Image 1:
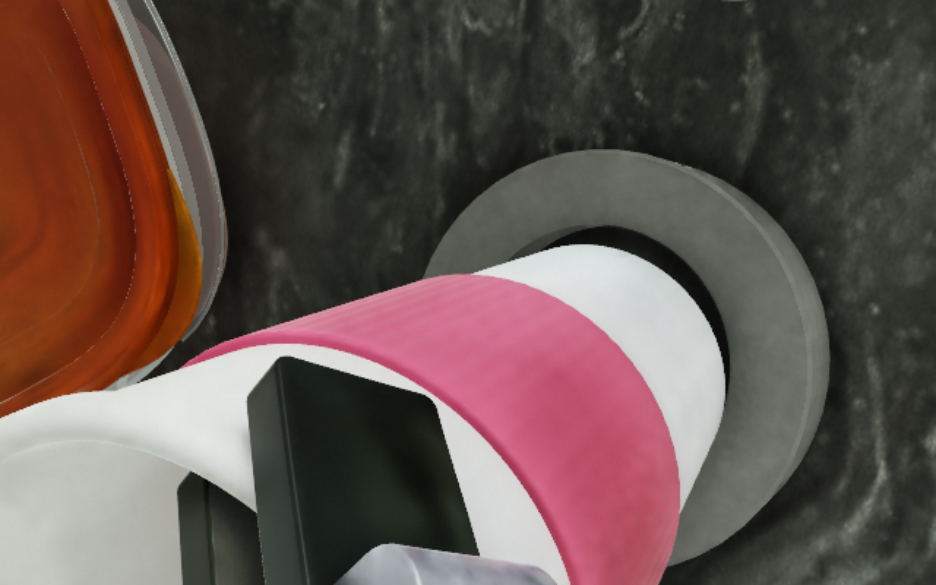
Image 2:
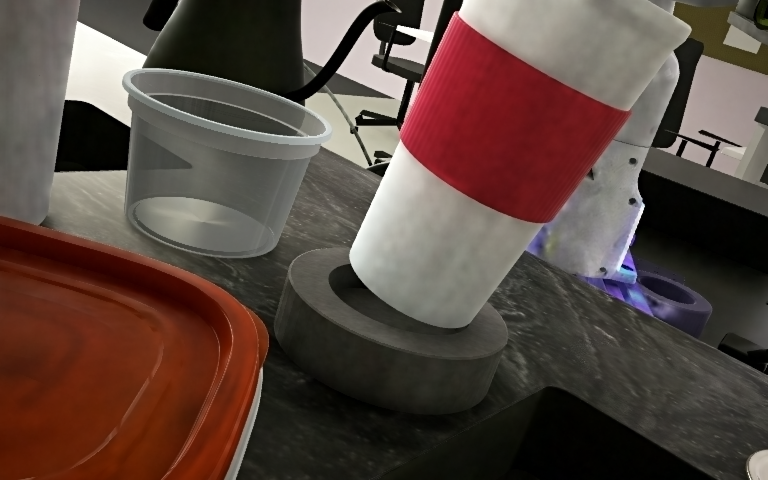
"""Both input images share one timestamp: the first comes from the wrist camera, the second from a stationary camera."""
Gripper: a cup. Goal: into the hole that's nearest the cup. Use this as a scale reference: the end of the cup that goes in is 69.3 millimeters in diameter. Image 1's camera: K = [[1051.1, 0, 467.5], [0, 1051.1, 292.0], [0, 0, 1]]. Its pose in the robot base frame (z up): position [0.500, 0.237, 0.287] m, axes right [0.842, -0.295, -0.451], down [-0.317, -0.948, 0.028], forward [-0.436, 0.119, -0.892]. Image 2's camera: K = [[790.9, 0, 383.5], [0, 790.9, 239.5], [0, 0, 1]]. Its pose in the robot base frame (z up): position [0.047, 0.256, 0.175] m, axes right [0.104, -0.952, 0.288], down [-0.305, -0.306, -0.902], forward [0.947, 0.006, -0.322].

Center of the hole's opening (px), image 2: [399, 296]
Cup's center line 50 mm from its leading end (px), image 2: [462, 198]
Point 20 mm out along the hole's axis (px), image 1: [563, 368]
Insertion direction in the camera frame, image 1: [0.45, -0.03, 0.89]
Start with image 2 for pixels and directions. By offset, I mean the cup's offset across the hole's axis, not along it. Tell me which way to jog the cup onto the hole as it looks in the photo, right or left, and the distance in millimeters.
Left, 3.3 millimeters
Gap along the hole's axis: 7.5 mm
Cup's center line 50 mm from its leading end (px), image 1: [512, 443]
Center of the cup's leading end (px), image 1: [592, 374]
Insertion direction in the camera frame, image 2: [-0.29, 0.90, 0.32]
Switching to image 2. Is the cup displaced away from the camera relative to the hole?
Yes
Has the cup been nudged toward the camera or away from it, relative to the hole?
Away from it
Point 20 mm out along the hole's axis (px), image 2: [412, 259]
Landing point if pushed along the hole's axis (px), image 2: [406, 297]
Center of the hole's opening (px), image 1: [592, 361]
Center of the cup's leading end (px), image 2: [411, 283]
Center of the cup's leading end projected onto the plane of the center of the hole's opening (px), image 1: [602, 372]
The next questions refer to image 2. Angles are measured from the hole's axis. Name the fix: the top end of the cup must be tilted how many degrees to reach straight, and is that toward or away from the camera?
3 degrees away from the camera
